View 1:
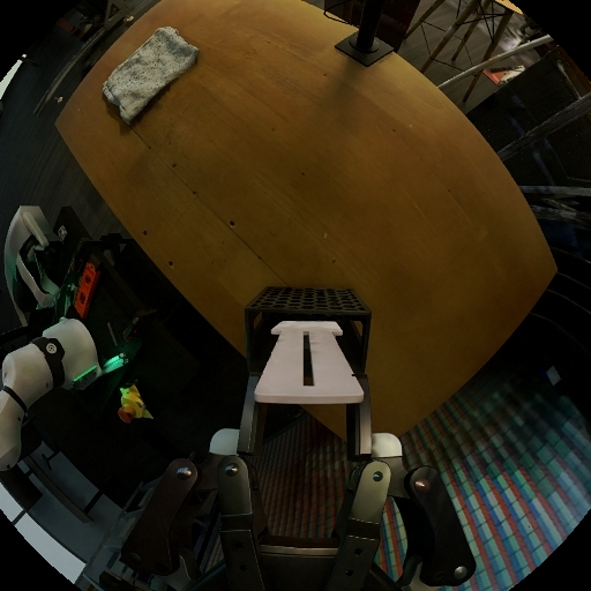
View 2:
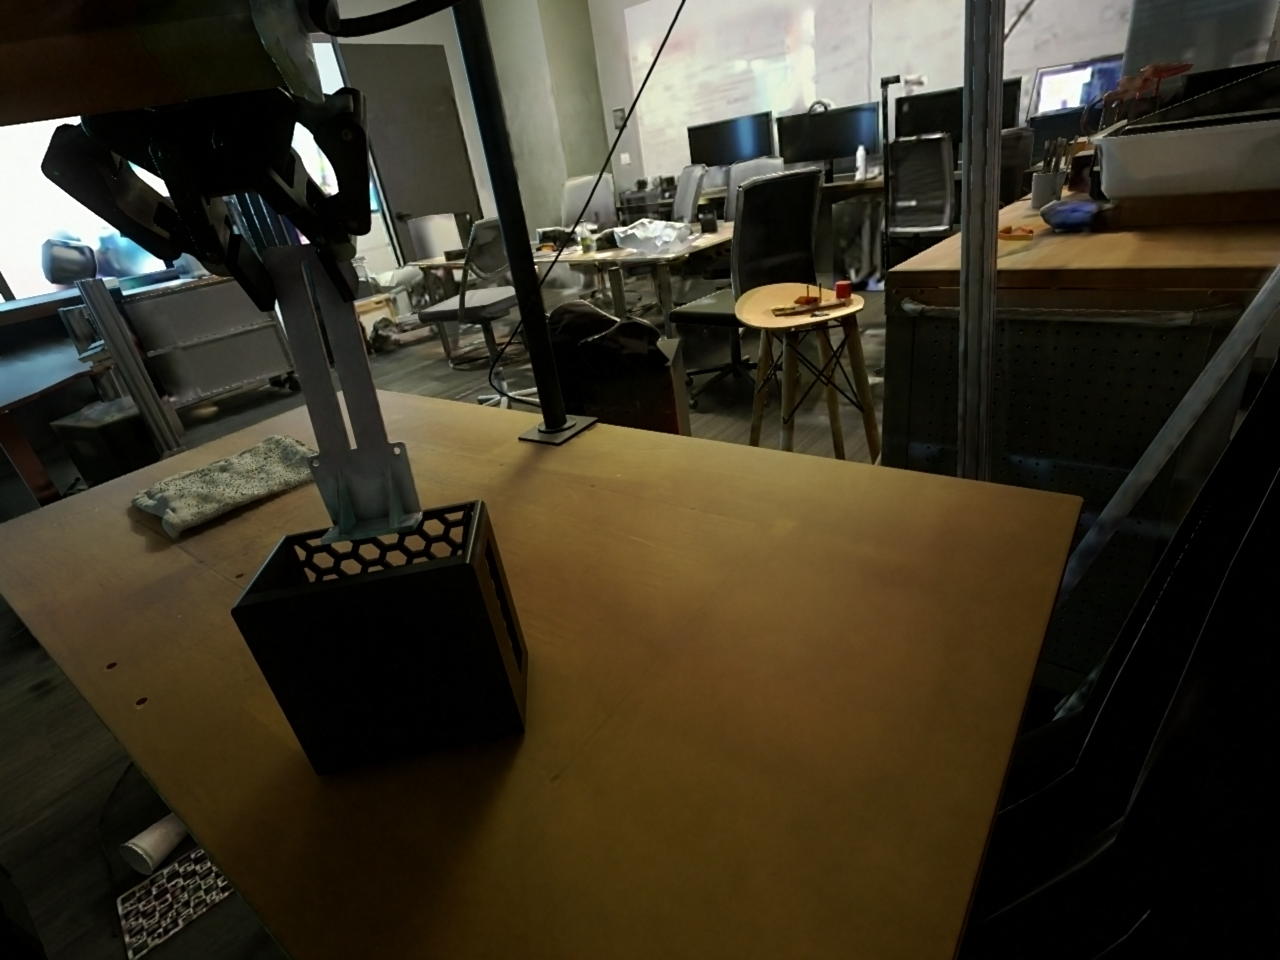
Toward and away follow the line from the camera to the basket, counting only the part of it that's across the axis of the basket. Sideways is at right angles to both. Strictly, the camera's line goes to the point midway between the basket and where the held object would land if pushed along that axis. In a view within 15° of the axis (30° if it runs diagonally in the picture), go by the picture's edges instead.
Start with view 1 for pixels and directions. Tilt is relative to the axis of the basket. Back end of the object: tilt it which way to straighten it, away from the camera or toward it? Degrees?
Away from the camera, 10°

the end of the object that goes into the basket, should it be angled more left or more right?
right

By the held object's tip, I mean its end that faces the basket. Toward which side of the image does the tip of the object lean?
Left

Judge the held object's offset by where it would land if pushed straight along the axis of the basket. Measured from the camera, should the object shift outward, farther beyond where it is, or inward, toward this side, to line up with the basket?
Outward

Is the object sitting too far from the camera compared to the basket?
No

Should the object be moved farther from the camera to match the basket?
Yes

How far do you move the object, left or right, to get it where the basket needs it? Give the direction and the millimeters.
1.6 mm left

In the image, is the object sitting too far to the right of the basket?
Yes

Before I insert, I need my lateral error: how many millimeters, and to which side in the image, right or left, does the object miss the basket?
1.6 mm, right
